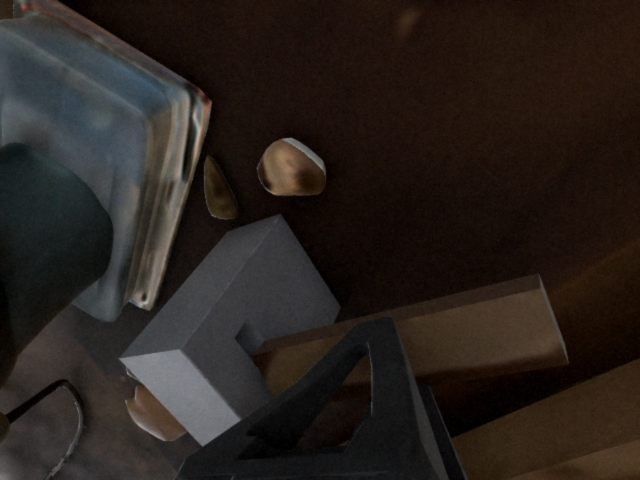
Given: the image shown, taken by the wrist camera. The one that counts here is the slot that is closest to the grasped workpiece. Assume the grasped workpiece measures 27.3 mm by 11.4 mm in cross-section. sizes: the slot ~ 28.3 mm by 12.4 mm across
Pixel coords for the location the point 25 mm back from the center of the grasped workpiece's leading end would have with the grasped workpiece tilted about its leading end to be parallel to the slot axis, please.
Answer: [319, 370]

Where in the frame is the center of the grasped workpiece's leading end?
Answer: [272, 375]

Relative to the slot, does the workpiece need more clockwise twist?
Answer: No.

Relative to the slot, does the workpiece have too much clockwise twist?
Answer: Yes.

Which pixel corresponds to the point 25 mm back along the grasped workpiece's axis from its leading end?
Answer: [321, 365]

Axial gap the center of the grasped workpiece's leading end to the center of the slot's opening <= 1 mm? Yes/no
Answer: no

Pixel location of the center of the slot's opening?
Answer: [259, 350]

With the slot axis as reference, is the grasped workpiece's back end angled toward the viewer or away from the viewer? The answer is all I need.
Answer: away

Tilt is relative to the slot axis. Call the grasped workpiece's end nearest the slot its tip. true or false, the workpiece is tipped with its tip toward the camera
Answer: true

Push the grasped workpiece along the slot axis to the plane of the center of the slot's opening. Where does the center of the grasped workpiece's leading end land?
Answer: [261, 376]

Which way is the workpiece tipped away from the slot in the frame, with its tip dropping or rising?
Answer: dropping

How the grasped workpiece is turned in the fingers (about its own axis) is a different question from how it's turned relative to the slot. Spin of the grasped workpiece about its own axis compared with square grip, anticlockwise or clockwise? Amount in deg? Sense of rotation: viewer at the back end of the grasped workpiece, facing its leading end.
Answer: 12 degrees clockwise

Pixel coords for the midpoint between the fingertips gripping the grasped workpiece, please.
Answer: [391, 348]

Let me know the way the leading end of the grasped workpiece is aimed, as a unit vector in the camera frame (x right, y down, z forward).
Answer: [-0.84, 0.29, 0.45]
